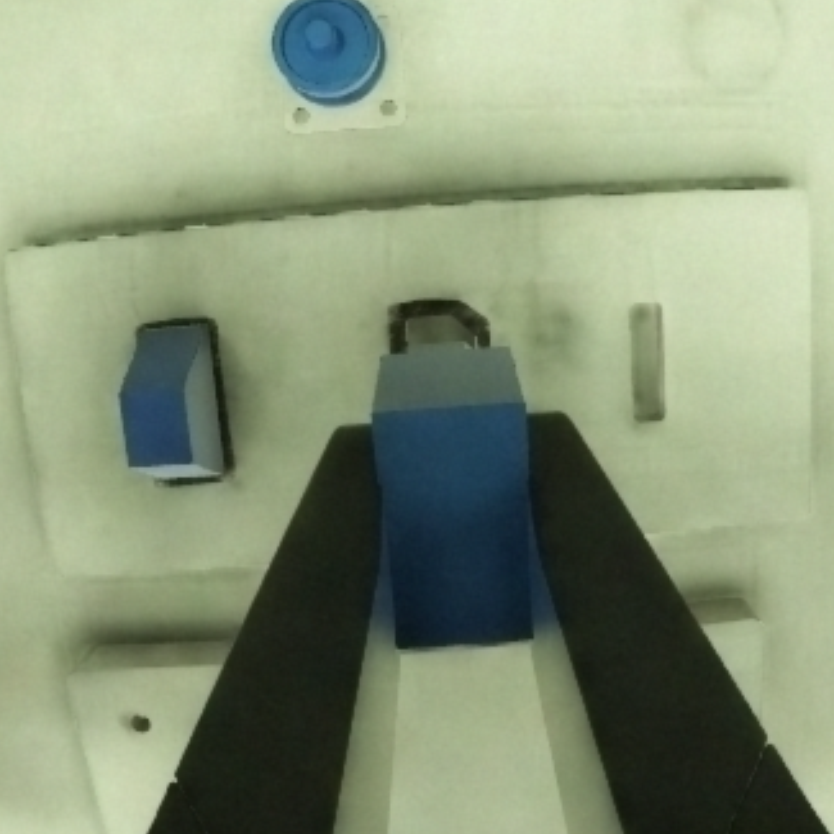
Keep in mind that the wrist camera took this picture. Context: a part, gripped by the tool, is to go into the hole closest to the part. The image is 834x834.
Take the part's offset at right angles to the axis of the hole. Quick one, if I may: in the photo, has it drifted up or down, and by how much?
Up, 3 mm
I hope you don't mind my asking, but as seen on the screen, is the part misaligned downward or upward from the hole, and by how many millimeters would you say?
Upward, 3 mm
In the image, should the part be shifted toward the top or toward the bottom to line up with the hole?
Toward the bottom
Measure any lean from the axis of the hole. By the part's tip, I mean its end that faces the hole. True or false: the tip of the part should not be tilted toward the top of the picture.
True
